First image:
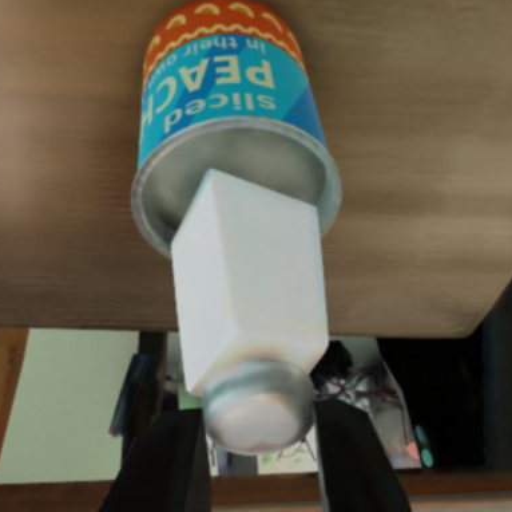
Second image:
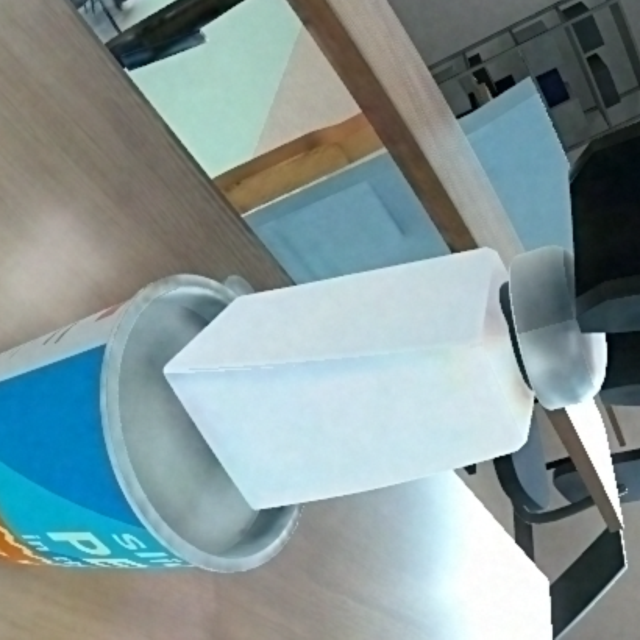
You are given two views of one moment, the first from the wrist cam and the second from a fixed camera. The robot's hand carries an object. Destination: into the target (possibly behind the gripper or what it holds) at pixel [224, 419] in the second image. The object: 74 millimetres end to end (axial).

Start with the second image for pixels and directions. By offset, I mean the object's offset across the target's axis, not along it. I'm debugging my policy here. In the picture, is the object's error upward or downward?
Upward
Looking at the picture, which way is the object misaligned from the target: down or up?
Up
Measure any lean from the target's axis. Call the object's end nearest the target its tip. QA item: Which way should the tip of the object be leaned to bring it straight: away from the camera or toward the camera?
The tip should be leaned 4° toward the camera.
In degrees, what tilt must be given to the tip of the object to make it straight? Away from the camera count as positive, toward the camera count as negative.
-4°
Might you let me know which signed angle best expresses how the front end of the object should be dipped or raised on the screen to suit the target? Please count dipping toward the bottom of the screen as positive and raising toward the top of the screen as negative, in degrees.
+5°
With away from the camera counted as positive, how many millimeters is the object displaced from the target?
1.6 mm
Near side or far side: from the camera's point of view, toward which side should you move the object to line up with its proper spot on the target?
Near side
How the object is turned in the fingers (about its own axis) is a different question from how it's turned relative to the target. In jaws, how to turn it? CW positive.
-33°
